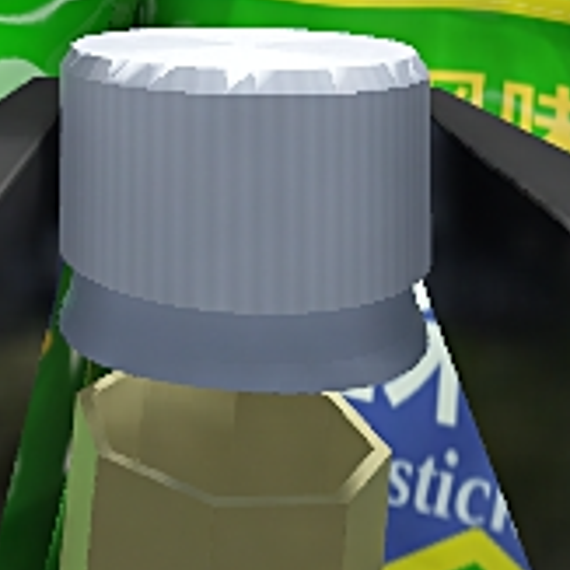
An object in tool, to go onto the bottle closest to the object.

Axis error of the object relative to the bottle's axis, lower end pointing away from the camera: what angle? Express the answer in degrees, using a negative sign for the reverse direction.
+2
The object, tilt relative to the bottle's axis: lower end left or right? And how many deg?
5° right
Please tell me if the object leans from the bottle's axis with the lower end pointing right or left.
right
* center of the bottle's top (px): (228, 420)
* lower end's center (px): (240, 307)
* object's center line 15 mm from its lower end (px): (240, 157)
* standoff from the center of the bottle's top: 11 mm
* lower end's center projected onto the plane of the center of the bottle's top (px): (230, 419)
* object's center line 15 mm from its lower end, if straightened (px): (253, 157)
